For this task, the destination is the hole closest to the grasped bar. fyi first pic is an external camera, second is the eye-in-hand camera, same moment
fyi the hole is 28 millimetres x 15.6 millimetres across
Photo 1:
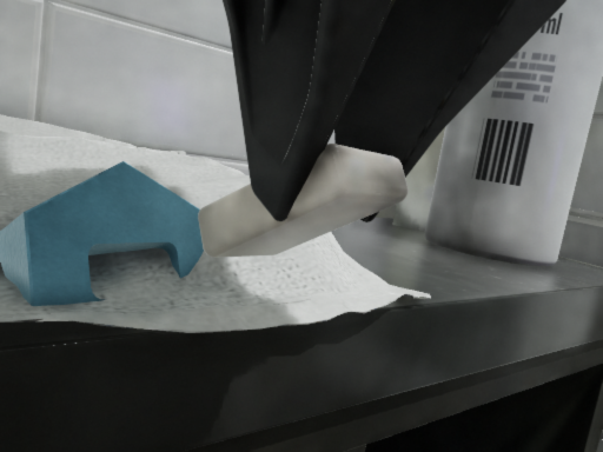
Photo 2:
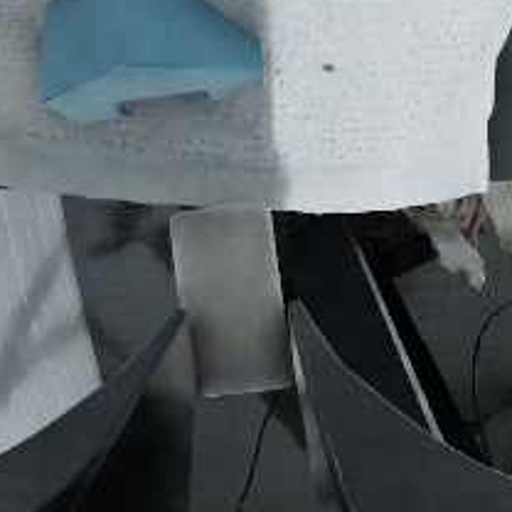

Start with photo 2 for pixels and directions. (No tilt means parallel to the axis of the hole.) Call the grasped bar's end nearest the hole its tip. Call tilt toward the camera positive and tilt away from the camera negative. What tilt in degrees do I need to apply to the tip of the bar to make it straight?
+3°

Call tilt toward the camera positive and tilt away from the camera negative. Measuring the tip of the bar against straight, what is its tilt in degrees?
-3°

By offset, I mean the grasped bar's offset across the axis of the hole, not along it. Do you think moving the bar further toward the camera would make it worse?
Yes

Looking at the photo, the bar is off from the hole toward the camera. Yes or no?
Yes

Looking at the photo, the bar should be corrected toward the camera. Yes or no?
No

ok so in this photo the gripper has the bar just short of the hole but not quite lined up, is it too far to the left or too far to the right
too far to the right
